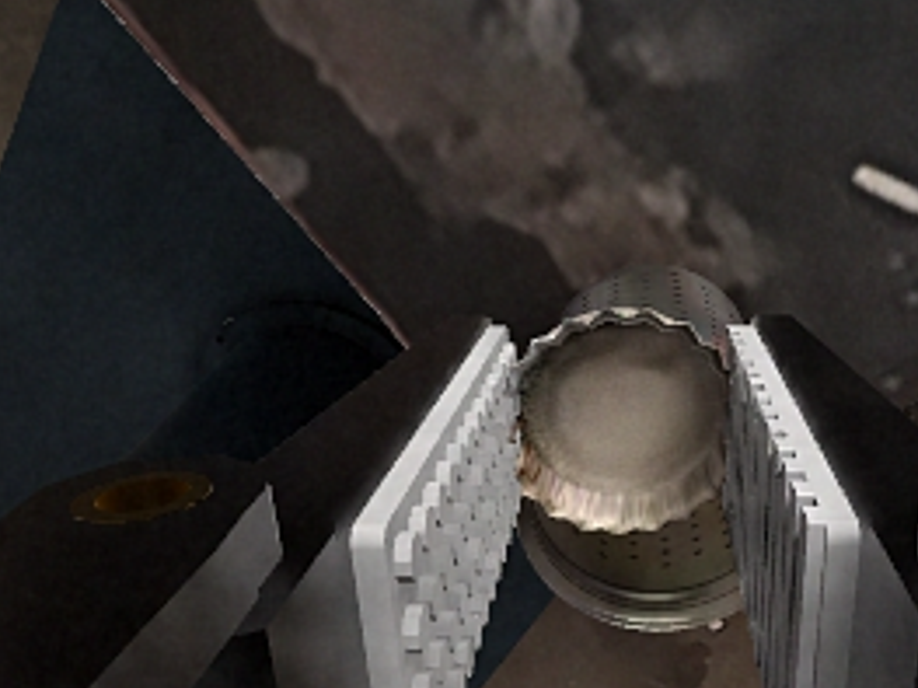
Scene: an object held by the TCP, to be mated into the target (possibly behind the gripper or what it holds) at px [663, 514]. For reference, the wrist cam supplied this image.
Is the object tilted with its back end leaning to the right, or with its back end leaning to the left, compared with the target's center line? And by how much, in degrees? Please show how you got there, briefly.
Leading end at (622, 405)
10 mm back along its center line: (621, 451)
If it were straight, that would be at (622, 443)
The difference has a component of 1.7 px to the left
At about 9.23 px/mm, that's 1.7 / 9.23 = 0.2 mm
Its back end leans asin(0.2 / 10) = 1° that way, so its leading end points to the right
Answer: left, 1°

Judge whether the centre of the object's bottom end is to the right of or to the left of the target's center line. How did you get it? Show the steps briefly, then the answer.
Leading end at (622, 405), target at (663, 514)
Gap along the axis ≈ 1.3 mm
Pushed straight in, it lands at (622, 400)
Its miss has a component of 35.1 px to the left
Scale that way ≈ 8.08 px/mm
Offset = 35.1 / 8.08 = 4.3 mm
Answer: left

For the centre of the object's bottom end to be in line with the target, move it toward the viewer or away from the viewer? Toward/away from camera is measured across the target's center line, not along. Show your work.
Leading end at (622, 405), target at (663, 514)
Gap along the axis ≈ 1.3 mm
Pushed straight in, it lands at (622, 400)
Its miss has a component of 115.7 px toward the viewer
Scale that way ≈ 7.13 px/mm
Offset = 115.7 / 7.13 = 16.2 mm
Answer: away

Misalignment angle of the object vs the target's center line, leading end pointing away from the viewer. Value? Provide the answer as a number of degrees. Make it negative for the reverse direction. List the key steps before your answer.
Leading end at (622, 405)
10 mm back along its center line: (621, 451)
If it were straight, that would be at (622, 443)
The difference has a component of 7.3 px away from the viewer
At about 8.21 px/mm, that's 7.3 / 8.21 = 0.9 mm
Its back end leans asin(0.9 / 10) = 5° that way, so its leading end points toward the viewer
Answer: -5

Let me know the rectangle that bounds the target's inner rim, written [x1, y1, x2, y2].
[519, 383, 805, 627]
